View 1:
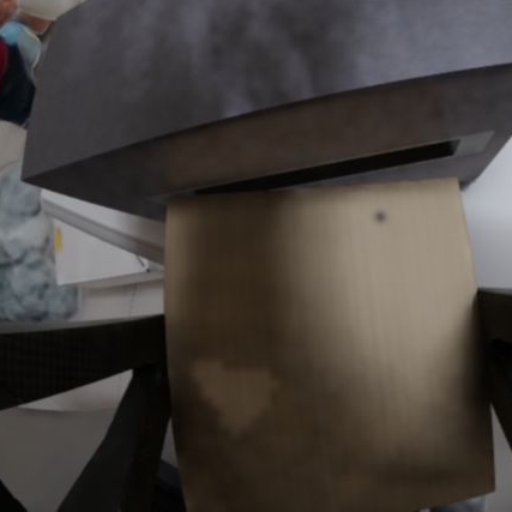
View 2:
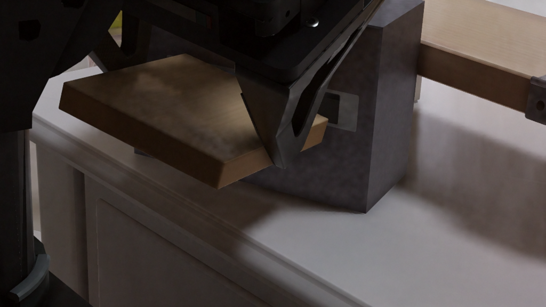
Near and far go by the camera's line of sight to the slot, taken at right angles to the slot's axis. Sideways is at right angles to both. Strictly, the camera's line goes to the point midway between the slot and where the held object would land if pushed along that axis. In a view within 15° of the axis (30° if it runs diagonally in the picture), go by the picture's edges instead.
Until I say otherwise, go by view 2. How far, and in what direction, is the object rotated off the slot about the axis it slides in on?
11 degrees clockwise
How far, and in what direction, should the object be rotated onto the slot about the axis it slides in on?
11 degrees counterclockwise
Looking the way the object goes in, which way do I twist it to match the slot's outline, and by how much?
Counterclockwise, 11°
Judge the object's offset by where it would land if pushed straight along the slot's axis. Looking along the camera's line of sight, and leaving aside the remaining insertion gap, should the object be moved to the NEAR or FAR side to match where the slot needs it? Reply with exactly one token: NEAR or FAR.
NEAR
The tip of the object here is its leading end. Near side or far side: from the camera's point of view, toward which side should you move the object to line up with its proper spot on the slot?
Near side
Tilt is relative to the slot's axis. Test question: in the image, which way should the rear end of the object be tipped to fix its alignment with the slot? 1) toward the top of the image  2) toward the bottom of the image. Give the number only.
2
